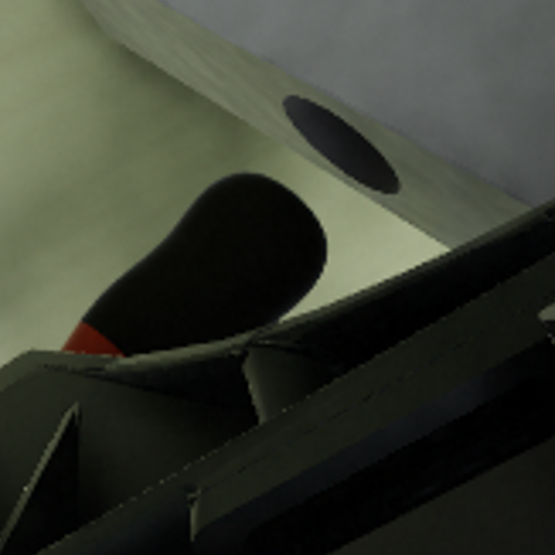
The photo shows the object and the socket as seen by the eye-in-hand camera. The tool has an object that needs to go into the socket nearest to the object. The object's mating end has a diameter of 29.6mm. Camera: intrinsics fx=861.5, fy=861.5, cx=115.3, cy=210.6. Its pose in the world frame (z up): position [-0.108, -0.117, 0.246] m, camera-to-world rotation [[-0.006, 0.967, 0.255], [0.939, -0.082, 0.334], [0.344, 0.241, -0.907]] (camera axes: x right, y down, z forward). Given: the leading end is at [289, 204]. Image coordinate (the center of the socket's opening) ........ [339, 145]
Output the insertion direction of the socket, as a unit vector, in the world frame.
[-0.71, 0.71, 0.00]
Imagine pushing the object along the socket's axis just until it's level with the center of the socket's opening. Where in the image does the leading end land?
[340, 146]
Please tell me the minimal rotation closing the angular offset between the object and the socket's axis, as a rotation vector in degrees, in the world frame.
[6, 6, 7]
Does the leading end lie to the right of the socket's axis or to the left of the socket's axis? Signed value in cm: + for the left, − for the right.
-0.03
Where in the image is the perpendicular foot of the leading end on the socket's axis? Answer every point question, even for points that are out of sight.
[288, 203]
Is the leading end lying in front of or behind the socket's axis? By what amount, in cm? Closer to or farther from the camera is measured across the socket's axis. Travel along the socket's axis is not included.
Can't tell exactly from this view: somewhere between 0.20 cm in front and 1.00 cm behind. A closer look or another angle would help.
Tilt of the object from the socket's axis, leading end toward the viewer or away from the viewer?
Away
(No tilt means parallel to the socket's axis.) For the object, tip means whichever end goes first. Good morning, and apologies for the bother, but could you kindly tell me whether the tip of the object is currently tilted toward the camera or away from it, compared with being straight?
Away
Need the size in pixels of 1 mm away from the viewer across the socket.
1.4
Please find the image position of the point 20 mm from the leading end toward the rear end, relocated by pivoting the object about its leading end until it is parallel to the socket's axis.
[226, 276]
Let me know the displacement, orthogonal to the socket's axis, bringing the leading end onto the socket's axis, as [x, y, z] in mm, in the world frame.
[-0.2, -0.2, 0.0]
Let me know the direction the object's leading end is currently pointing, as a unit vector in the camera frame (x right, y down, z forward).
[0.69, -0.69, 0.23]
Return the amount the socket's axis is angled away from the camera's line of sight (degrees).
74°
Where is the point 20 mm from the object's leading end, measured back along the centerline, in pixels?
[226, 272]
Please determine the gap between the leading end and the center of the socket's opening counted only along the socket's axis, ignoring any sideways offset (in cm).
1.63 cm
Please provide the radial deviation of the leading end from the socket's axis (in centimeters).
0.03 cm
